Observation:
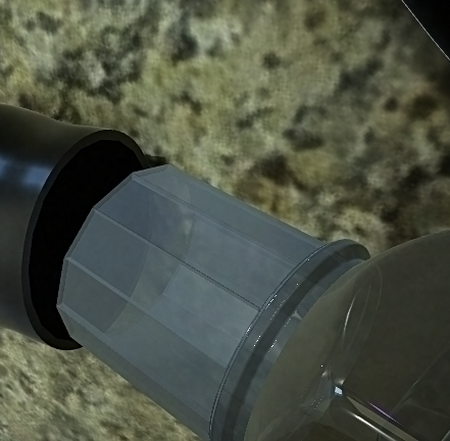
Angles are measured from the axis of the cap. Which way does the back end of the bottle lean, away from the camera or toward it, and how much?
Toward the camera, 4.8 degrees.

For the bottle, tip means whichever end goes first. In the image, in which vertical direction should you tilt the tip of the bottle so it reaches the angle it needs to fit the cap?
Down

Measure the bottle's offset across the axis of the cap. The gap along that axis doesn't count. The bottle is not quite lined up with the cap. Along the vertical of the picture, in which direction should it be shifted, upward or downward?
Upward

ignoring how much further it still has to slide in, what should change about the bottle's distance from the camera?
make it closer

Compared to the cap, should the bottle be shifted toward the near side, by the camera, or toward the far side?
Toward the near side, 3.3 mm.

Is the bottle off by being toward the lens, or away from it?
Away from the lens, 3.3 mm.
